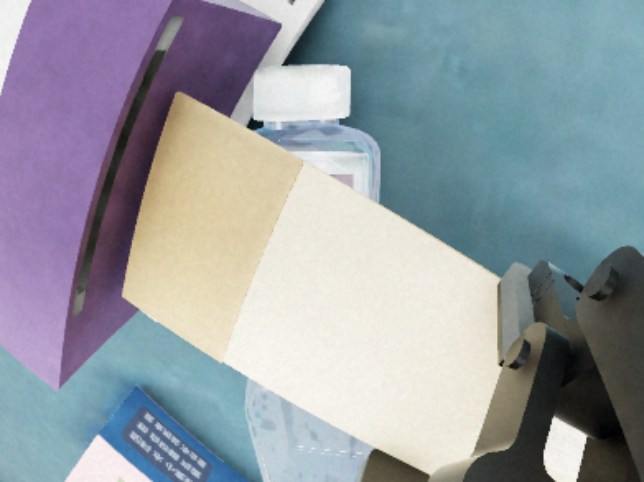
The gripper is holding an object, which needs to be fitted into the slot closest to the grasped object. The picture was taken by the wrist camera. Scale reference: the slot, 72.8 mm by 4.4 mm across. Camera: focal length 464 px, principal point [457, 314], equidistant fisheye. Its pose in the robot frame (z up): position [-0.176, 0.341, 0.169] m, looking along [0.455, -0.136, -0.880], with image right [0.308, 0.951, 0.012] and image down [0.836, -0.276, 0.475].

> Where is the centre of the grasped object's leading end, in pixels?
[141, 203]

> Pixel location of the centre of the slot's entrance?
[108, 185]

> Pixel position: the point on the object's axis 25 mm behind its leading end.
[205, 245]

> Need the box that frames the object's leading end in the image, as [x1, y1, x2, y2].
[119, 91, 179, 295]

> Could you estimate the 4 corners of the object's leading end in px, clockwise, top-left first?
[175, 91], [179, 91], [122, 292], [119, 295]

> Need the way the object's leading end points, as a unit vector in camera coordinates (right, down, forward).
[-0.84, -0.51, -0.20]

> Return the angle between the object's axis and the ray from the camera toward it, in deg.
61

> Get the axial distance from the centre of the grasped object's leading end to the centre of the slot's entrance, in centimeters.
0.3

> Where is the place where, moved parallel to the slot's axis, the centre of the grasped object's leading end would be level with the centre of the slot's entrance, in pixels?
[133, 197]

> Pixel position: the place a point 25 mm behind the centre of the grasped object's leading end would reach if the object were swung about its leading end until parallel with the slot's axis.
[206, 247]

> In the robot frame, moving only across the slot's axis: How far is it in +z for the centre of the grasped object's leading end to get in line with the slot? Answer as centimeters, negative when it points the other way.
+1.6

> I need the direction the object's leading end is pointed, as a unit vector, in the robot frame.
[-0.78, -0.63, -0.08]

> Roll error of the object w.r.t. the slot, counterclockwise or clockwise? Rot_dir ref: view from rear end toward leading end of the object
Counterclockwise

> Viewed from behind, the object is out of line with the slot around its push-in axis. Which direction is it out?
Counterclockwise

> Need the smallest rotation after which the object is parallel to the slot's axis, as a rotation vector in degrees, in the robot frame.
[-3, 4, -3]

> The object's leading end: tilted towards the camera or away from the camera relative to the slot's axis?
Away

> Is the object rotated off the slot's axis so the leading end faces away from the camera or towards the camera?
Away

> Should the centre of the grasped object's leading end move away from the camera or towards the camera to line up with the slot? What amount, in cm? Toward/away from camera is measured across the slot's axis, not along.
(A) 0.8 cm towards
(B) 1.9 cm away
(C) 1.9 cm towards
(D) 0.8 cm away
C

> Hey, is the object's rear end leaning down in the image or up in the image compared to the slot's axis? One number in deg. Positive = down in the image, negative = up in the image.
0

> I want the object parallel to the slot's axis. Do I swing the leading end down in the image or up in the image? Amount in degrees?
0°
